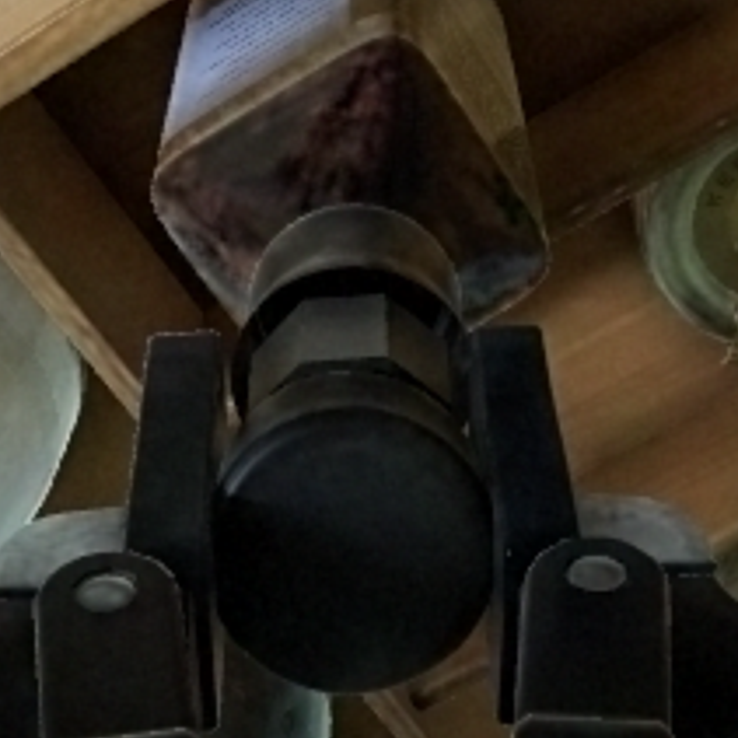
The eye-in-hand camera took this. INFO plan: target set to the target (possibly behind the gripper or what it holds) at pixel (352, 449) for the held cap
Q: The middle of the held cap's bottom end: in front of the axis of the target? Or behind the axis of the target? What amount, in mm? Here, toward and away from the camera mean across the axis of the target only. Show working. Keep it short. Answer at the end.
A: Leading end at (349, 501), target at (352, 449)
Gap along the axis ≈ 5.9 mm
Pushed straight on, it lands at (349, 471)
Its miss has a component of 21.9 px away from the viewer
Scale that way ≈ 8.51 px/mm
Offset = 21.9 / 8.51 = 2.6 mm
So: Behind, 2.6 mm

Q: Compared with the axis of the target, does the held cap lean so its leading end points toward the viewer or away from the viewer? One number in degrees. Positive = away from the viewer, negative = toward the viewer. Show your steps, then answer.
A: If it were straight, the held cap would be seen about 32° from end-on
It's seen about 16° from end-on
Its rear end leans 32 - 16 = 16° toward the viewer, so its leading end points away from the viewer
So: 16

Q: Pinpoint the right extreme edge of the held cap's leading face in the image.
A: (484, 500)

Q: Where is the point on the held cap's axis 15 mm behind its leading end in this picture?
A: (352, 546)

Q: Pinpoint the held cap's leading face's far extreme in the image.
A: (350, 629)

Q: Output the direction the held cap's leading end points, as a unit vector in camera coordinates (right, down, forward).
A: [-0.06, -0.25, 0.97]

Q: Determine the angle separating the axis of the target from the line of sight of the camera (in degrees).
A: 30°
